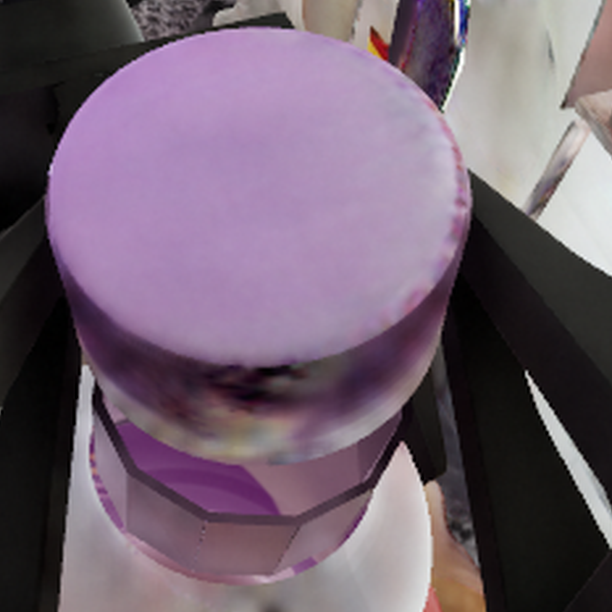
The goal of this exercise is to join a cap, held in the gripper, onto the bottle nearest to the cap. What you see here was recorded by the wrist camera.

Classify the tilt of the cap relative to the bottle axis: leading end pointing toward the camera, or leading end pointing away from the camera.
Away
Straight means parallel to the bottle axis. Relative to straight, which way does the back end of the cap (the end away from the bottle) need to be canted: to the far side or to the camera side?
Far side
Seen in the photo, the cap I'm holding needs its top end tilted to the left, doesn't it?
No
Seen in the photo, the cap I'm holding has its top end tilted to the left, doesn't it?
Yes
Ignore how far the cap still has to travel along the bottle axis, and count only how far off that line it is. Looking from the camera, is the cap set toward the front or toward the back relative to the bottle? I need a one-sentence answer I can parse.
It is set toward the back.
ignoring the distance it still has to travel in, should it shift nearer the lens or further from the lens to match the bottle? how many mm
nearer the lens, 9.7 mm
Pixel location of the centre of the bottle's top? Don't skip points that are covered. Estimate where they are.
(256, 379)
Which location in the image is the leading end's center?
(259, 292)
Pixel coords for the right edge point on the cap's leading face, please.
(442, 320)
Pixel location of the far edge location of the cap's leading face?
(290, 151)
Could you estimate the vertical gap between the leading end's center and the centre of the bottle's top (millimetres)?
6.1 mm
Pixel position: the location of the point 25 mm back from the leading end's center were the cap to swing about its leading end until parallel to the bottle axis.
(286, 168)
